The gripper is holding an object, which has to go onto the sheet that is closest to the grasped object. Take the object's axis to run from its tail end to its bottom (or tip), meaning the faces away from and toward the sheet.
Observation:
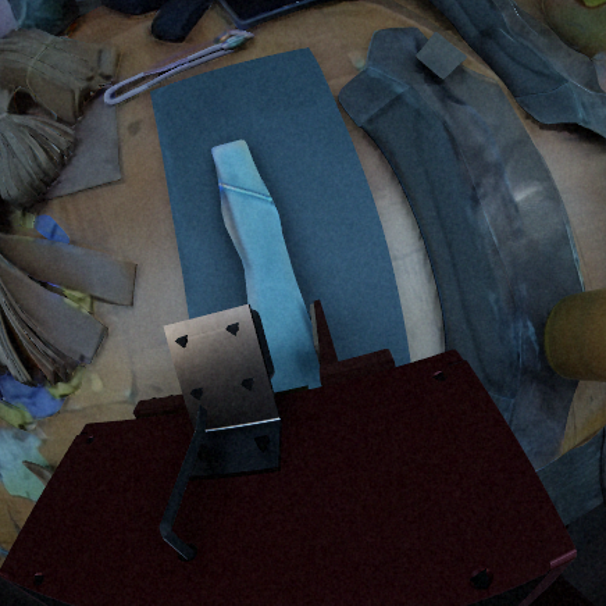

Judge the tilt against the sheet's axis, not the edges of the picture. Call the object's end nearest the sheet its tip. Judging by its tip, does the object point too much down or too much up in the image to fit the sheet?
down
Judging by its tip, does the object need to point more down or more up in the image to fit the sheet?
up
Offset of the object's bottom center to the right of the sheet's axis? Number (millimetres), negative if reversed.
-4.0
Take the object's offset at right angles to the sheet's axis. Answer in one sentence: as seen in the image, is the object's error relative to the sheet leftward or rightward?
Its error is leftward.
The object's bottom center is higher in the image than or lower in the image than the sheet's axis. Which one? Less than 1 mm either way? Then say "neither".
Lower
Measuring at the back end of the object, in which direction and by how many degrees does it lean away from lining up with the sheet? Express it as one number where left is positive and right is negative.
+10°
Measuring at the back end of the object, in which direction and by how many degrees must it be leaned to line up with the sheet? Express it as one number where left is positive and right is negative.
-10°
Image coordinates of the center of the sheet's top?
[282, 298]
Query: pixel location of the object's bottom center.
[273, 307]
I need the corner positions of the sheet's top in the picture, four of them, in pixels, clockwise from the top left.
[149, 84], [321, 45], [435, 539], [234, 575]
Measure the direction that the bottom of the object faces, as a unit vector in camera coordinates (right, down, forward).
[0.25, 0.29, 0.92]
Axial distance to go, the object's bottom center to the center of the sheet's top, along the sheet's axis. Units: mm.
Hard to tell when looking along the axis: roughly 12 to 36 mm. A side view would settle it.
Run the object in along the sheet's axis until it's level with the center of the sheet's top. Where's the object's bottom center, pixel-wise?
[276, 309]
